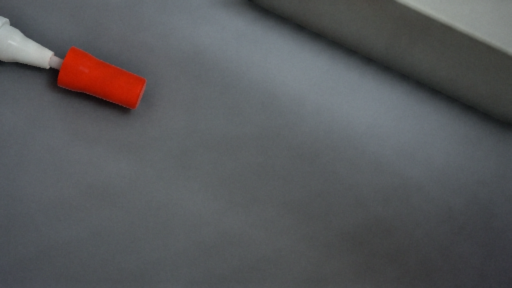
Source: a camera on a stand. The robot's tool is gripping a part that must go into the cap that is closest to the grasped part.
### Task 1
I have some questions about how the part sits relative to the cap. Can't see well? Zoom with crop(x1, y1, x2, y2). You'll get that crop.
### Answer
crop(0, 20, 120, 140)
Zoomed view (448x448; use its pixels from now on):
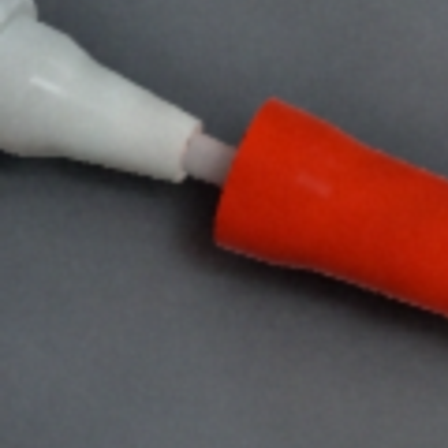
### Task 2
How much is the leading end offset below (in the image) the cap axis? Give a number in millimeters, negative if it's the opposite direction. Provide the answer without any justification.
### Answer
0.1
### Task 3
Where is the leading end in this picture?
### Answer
(242, 172)
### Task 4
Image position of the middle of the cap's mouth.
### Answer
(245, 172)
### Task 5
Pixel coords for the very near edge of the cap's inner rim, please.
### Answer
(232, 167)
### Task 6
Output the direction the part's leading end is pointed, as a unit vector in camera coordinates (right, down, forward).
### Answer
[0.93, 0.36, 0.06]
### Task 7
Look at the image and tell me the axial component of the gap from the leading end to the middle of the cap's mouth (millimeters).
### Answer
0.6 mm
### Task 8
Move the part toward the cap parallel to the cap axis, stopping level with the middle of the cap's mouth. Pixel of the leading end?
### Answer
(248, 174)
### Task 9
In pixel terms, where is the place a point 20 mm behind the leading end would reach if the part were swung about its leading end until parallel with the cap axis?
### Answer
(34, 93)
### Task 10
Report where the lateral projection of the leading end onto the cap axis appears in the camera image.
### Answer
(238, 169)
